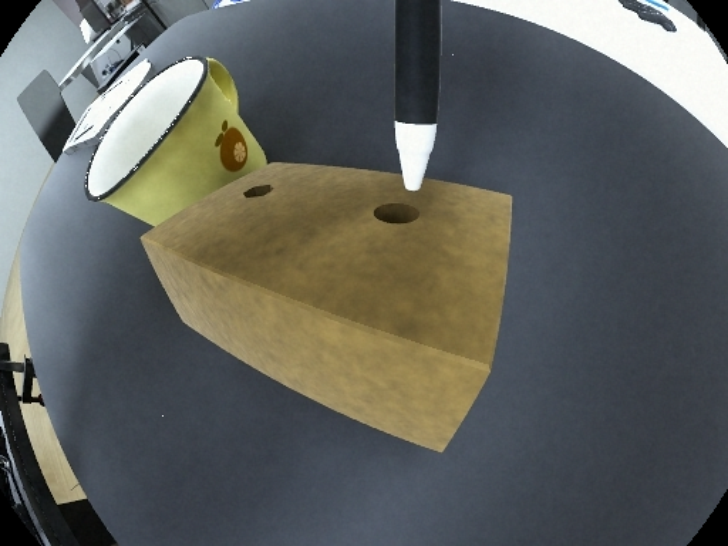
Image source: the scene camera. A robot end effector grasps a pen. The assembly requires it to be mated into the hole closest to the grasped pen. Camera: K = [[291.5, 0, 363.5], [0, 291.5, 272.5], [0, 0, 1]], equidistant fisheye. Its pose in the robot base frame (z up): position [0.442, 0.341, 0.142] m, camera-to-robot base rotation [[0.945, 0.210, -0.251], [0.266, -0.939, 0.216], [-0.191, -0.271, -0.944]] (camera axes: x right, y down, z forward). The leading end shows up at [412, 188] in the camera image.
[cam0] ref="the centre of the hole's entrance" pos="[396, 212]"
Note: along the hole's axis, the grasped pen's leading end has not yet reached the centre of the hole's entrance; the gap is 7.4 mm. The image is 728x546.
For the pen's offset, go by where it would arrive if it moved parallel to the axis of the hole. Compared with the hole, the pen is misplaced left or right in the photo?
Right
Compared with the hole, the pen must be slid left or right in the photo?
Left
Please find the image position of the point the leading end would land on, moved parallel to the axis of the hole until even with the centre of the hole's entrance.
[411, 212]
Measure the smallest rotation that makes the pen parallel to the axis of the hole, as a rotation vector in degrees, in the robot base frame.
[-1, -1, 1]
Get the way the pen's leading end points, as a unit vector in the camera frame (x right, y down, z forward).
[0.02, 0.78, 0.63]
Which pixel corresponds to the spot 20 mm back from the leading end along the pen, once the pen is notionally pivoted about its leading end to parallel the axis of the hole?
[414, 114]
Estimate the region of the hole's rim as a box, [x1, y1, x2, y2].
[373, 203, 419, 223]
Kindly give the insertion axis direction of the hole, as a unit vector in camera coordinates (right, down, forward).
[0.04, 0.79, 0.62]
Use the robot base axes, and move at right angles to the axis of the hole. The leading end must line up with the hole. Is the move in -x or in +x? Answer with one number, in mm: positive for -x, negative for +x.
4.0
